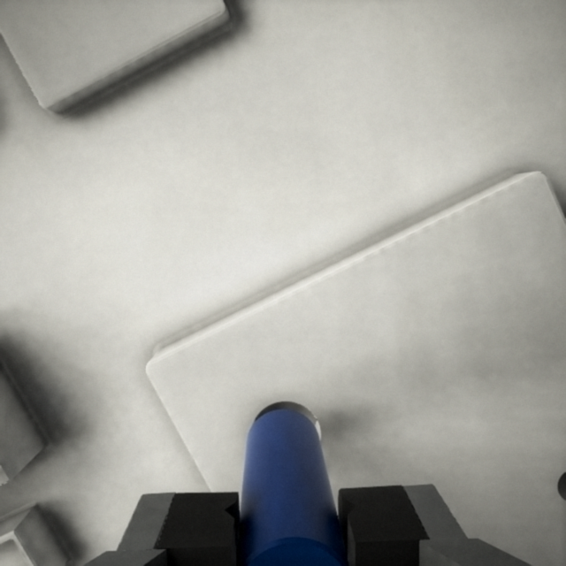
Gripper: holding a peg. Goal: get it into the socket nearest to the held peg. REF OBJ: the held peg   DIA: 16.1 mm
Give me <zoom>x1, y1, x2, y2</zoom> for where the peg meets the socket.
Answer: <zoom>60, 246, 380, 566</zoom>
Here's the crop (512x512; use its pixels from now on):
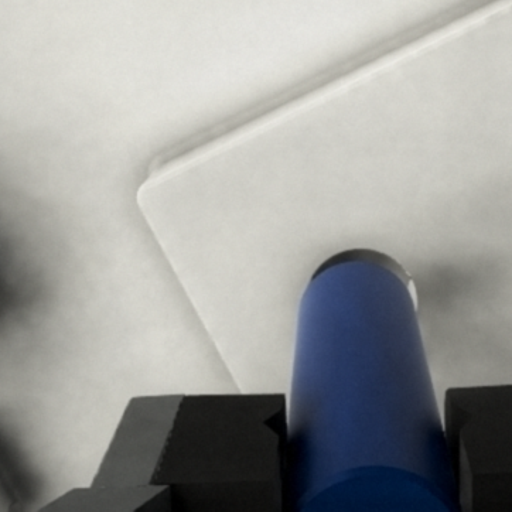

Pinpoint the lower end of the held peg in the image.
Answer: (356,316)

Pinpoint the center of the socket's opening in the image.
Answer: (361,302)

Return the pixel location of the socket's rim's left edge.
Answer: (305,301)

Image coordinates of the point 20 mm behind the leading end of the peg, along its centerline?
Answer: (361,388)

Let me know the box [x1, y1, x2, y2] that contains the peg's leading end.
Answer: [297, 260, 414, 372]

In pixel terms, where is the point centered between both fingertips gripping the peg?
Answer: (366,449)

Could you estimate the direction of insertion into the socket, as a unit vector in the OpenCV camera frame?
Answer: [0.01, -0.14, 0.99]

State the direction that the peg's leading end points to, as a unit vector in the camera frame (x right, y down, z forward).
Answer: [-0.03, -0.12, 0.99]

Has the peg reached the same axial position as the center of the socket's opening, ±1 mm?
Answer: No

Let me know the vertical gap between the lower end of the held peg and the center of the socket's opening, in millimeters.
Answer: 13.7

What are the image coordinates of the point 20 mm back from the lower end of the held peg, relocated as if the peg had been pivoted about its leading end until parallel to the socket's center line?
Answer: (355,390)

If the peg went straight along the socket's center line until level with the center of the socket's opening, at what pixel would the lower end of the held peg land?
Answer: (357,278)

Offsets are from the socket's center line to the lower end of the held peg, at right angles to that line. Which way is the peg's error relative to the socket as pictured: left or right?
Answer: Left

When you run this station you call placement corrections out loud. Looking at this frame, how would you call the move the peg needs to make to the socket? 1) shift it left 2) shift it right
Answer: 2

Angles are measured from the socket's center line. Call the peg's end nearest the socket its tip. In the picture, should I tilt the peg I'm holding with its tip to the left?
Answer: No

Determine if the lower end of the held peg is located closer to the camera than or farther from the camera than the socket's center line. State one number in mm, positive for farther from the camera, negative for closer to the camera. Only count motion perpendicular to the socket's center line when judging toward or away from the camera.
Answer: -3.8

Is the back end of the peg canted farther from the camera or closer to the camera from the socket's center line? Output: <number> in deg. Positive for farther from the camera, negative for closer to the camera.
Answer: -0.9
